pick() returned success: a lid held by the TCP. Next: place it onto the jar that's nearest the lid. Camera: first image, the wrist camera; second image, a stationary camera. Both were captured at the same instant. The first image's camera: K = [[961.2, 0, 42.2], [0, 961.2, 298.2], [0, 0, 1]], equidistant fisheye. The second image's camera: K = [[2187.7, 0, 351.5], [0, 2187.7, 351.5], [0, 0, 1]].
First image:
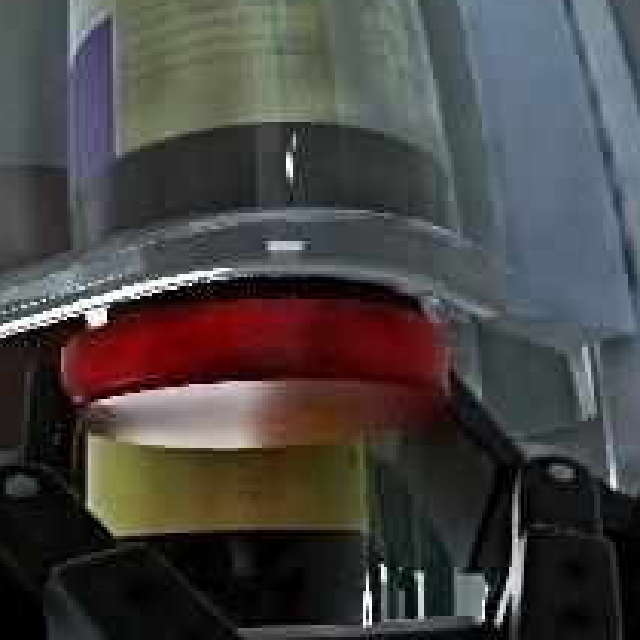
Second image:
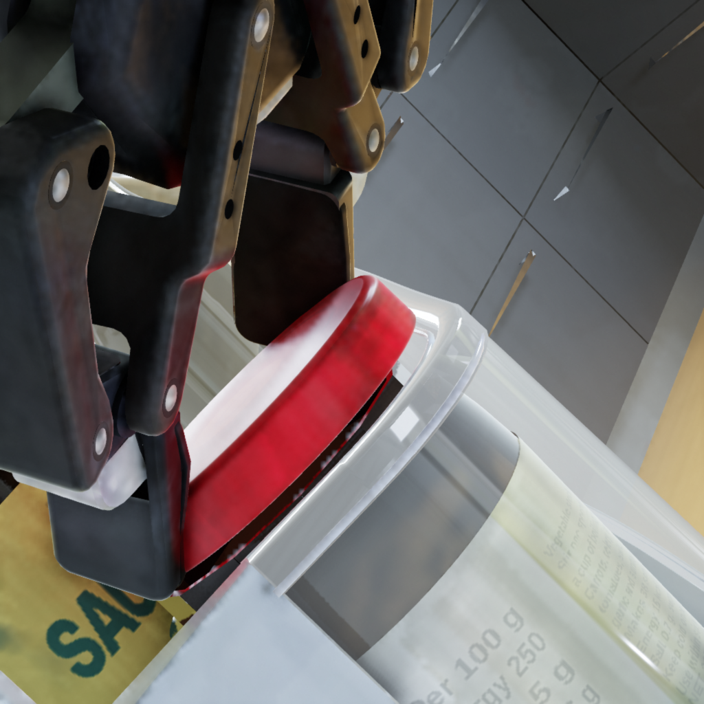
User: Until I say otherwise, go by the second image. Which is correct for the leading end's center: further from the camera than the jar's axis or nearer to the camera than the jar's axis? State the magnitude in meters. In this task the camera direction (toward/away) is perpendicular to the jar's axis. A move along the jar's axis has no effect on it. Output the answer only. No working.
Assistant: 0.001 m further
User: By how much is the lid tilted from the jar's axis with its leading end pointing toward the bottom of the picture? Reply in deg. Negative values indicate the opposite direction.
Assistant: 1
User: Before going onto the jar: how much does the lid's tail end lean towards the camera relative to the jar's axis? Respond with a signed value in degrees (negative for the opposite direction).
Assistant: -1
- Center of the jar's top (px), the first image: [271, 349]
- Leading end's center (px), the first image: [253, 355]
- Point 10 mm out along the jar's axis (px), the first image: [274, 407]
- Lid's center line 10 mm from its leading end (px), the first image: [255, 414]
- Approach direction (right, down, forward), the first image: [0.00, -0.95, 0.31]
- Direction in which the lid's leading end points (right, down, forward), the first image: [0.02, -0.95, 0.30]
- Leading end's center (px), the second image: [283, 448]
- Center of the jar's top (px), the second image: [272, 474]
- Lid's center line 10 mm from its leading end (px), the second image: [241, 407]
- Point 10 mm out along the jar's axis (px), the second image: [230, 433]
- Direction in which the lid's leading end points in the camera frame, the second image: [0.70, 0.70, 0.15]
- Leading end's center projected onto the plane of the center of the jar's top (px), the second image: [289, 455]
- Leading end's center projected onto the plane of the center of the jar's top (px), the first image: [253, 345]
